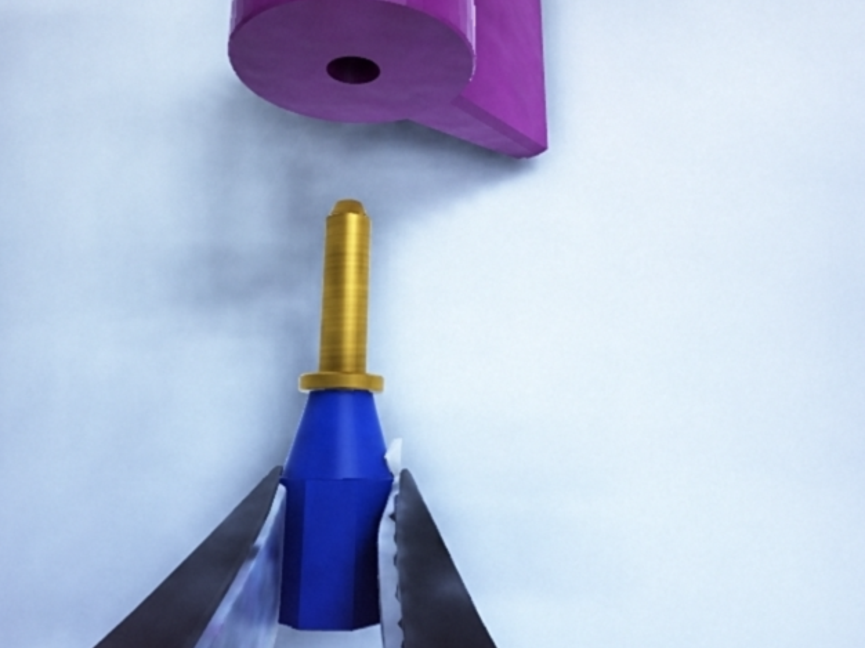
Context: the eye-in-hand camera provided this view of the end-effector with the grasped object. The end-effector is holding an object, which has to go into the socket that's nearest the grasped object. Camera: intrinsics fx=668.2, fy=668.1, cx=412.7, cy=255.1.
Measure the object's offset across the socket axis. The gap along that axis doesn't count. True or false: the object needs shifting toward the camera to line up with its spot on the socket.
True
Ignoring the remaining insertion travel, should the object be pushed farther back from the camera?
No.
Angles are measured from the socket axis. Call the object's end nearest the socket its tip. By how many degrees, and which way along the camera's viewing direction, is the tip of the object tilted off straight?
2° away from the camera
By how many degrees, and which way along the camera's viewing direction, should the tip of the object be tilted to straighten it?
2° toward the camera
